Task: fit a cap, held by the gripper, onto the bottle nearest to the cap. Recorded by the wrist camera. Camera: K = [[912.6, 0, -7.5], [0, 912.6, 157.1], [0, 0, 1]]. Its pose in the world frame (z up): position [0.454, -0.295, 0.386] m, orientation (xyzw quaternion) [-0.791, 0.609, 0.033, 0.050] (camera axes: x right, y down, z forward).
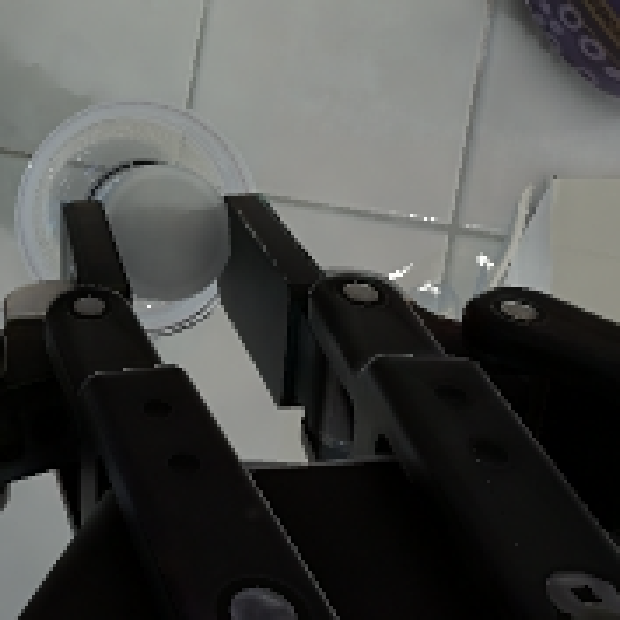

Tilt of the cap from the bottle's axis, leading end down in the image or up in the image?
Down
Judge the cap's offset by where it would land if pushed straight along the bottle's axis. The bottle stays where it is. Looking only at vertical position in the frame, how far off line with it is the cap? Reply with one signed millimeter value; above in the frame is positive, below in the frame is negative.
-2.0 mm
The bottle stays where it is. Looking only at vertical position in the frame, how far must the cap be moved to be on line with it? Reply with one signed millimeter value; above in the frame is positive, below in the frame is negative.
+2.0 mm
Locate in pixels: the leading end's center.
(150, 235)
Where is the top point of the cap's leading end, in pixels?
(149, 168)
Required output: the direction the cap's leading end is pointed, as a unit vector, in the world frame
[-0.13, 0.11, -0.99]
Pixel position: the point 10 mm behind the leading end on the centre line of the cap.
(161, 232)
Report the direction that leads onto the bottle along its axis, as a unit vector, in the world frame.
[0.00, 0.00, -1.00]
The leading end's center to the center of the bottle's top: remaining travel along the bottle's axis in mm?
Unclear from nearly end-on: roughly 0 to 15 mm. A look from the side would settle it.
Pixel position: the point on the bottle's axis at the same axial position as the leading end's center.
(148, 224)
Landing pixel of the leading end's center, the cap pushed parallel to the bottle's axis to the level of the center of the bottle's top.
(147, 232)
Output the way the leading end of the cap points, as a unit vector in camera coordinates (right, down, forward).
[-0.03, 0.13, 0.99]
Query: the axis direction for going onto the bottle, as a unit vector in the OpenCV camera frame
[0.11, 0.04, 0.99]
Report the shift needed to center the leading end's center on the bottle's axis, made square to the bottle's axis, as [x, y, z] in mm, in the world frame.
[1.8, 1.0, 0.0]
